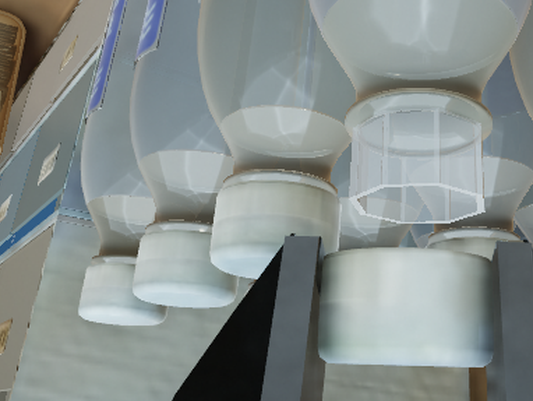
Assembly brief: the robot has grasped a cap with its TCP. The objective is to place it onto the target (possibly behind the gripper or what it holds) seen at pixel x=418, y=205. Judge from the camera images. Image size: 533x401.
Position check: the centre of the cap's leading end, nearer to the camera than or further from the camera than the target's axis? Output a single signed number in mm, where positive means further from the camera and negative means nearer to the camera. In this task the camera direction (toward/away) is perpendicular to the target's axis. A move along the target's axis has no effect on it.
2.7
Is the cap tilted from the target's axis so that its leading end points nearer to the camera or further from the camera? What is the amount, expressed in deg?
5 degrees nearer
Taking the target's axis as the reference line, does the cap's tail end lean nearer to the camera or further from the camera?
further
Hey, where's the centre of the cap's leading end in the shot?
(406, 261)
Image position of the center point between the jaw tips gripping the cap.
(407, 269)
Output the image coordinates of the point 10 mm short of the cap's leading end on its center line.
(405, 316)
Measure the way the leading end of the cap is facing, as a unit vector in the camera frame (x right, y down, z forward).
[0.03, -0.93, 0.37]
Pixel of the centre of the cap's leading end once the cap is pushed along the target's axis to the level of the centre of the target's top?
(407, 209)
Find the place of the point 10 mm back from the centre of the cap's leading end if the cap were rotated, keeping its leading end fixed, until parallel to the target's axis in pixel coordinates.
(406, 316)
